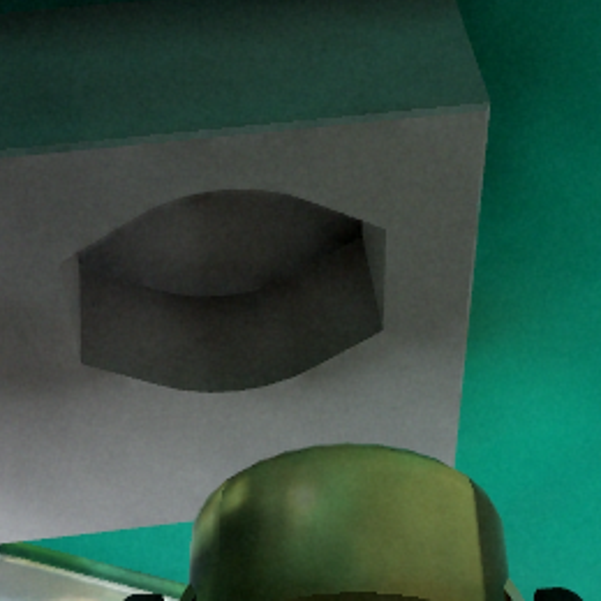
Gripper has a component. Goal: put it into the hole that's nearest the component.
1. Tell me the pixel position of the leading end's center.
(346, 516)
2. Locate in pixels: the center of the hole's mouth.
(228, 298)
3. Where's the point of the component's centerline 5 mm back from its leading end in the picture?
(347, 567)
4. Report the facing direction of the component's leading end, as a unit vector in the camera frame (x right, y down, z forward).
[-0.01, -0.74, 0.67]
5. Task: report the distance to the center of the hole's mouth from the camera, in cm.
13.2 cm
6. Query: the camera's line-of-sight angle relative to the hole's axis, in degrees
47.6°
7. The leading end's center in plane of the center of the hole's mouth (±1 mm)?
No
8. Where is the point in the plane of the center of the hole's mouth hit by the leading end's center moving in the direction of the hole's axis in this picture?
(310, 309)
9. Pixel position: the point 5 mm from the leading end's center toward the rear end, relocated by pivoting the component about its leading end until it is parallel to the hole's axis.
(354, 566)
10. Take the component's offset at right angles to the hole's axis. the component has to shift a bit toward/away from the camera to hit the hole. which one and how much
toward, 3.3 mm
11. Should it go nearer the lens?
Yes
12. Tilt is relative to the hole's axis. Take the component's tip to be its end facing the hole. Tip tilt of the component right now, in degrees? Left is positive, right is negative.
-6.9°
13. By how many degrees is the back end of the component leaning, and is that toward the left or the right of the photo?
6.9°, toward the left.
